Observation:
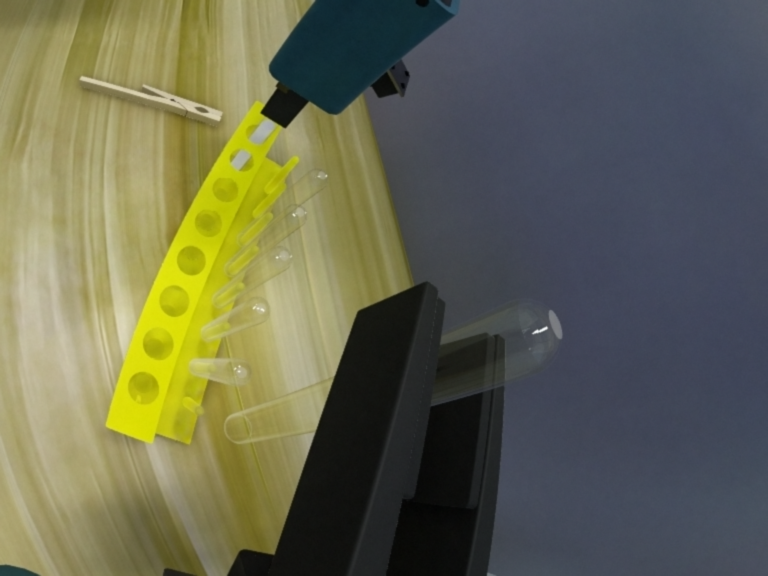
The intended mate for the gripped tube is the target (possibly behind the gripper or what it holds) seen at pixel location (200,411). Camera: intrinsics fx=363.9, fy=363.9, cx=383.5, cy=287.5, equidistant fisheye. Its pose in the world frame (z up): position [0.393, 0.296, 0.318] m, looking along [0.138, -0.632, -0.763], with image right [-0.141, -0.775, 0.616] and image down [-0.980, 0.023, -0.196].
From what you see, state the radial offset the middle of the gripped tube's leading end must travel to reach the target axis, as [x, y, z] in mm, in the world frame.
[-0.9, 4.5, 0.0]
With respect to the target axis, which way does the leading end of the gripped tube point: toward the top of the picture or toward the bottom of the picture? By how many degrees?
down, 13 degrees
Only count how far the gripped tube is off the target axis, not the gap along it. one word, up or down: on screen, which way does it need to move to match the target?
down
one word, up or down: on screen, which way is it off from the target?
up
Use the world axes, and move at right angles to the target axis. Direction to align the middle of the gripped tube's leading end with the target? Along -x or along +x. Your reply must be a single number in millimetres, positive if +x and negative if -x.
-0.9
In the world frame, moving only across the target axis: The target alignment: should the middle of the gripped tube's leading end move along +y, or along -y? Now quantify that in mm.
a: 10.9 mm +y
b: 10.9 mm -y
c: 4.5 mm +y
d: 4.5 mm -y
c
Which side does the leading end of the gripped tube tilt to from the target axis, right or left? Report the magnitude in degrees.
left, 5 degrees
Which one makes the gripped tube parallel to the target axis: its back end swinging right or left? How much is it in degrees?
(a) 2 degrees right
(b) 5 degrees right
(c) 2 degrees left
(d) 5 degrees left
d
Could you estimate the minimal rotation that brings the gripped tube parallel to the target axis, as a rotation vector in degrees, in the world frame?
[-8, -12, 0]
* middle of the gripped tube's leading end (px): (238, 428)
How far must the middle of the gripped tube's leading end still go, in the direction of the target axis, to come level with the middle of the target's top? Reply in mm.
Unclear from nearly end-on: probably 76 to 104 mm. A look from the side would settle it.
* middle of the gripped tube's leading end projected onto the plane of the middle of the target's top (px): (206, 409)
